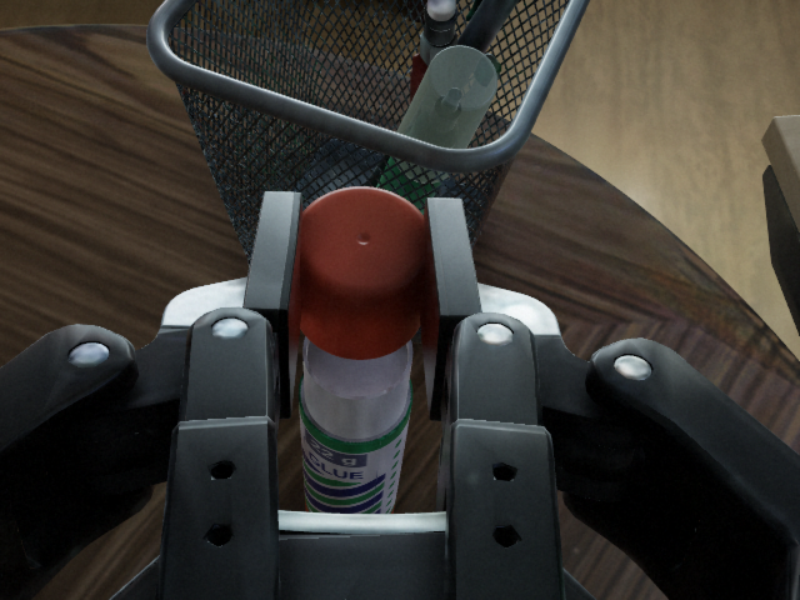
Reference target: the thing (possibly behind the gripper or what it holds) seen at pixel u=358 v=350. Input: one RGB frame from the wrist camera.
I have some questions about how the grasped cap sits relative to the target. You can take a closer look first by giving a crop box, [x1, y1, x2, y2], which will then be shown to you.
[200, 220, 440, 460]
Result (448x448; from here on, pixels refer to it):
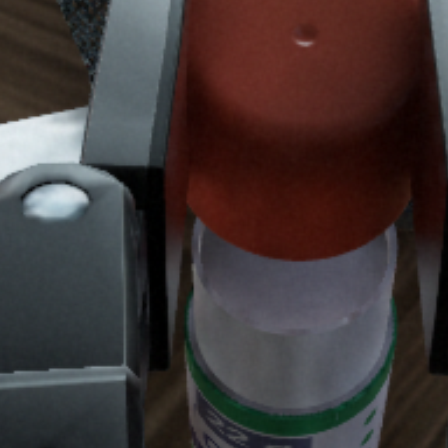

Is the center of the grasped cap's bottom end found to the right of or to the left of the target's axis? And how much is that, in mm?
left, 0.3 mm

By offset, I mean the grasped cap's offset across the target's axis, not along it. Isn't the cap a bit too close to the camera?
No

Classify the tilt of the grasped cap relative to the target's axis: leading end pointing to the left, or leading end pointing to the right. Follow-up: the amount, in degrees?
left, 1°

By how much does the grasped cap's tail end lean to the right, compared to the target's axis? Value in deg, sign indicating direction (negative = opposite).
1

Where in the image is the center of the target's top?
(295, 242)

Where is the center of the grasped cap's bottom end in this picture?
(297, 154)

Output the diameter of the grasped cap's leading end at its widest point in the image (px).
246 px

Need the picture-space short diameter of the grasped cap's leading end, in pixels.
207 px

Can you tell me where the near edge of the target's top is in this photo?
(290, 336)

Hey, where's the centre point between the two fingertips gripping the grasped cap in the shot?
(304, 37)

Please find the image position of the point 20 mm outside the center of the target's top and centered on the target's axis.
(300, 146)

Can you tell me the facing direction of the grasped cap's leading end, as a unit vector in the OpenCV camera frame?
[-0.07, 0.54, 0.84]

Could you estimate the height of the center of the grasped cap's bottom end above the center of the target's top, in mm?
14.4 mm

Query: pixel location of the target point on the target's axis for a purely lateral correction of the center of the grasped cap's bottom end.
(298, 175)

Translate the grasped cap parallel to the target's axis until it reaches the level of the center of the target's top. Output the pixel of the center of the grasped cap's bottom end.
(293, 222)

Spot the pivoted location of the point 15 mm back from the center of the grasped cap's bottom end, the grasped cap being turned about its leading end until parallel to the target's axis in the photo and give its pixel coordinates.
(301, 72)

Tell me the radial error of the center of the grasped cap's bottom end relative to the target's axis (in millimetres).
2.7 mm
